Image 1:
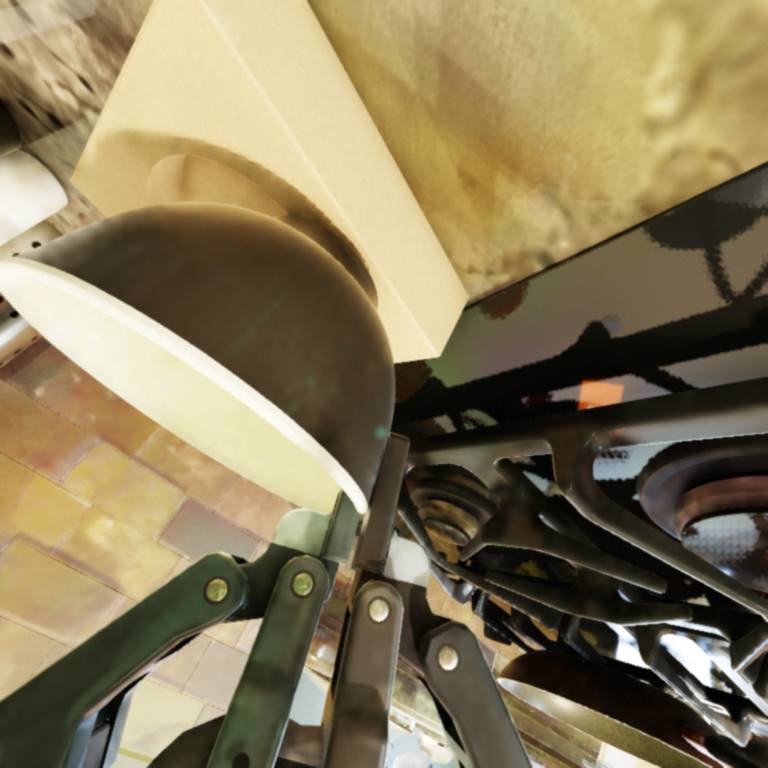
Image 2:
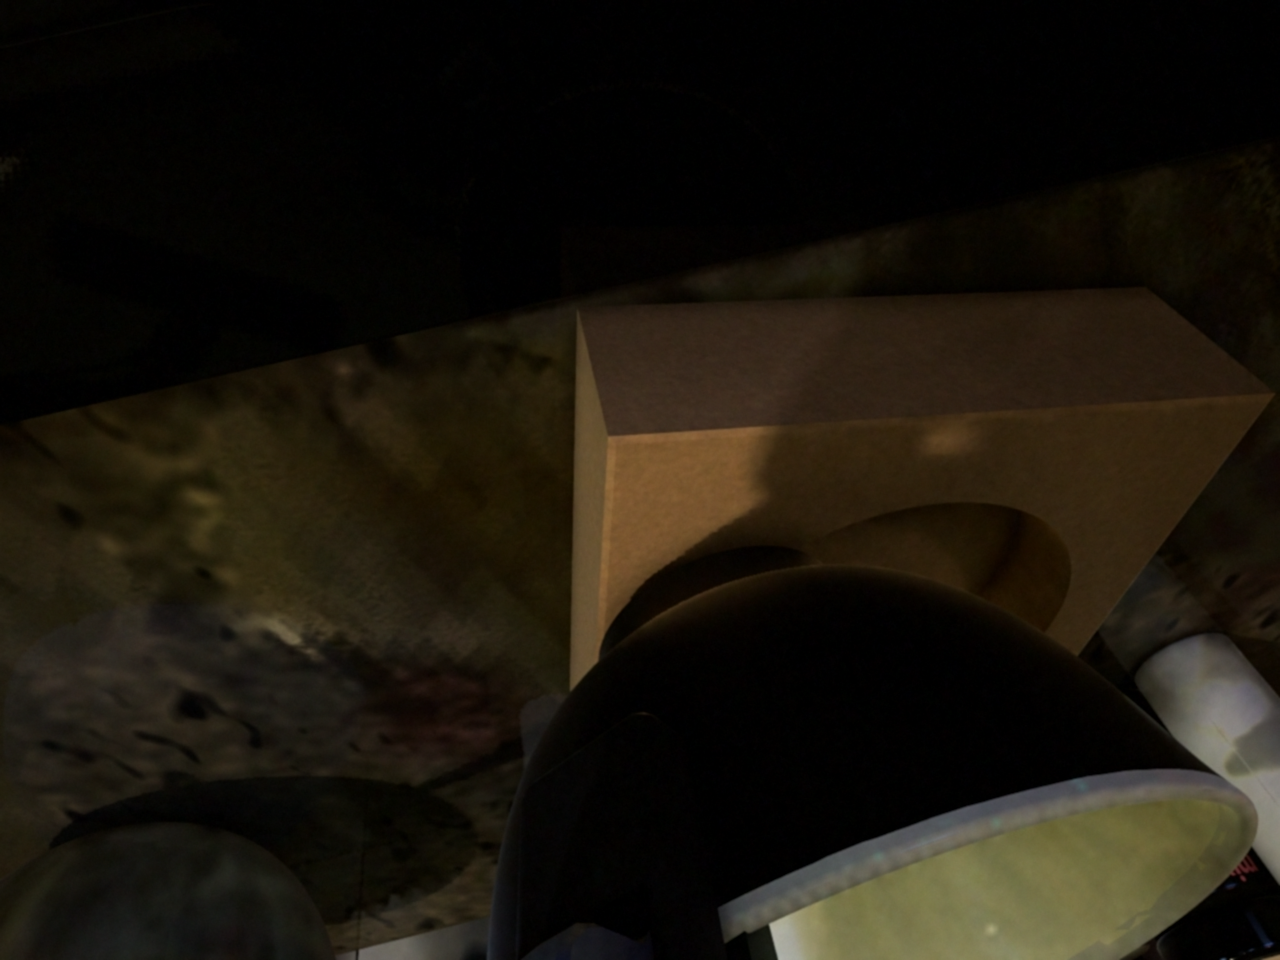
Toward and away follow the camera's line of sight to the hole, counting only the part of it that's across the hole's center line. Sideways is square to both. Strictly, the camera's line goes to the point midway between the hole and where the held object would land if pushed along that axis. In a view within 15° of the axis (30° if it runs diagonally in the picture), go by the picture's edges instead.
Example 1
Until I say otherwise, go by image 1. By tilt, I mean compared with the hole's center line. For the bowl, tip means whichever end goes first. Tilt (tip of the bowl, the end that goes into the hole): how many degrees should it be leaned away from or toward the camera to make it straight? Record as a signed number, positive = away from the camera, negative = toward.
5°
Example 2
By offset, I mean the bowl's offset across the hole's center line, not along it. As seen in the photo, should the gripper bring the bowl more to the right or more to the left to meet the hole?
It should bring it more to the left.
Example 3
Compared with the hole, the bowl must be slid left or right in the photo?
Left
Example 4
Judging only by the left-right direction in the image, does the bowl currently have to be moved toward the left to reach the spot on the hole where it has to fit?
Yes
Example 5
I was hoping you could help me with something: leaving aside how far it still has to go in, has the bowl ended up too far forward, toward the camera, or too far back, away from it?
forward
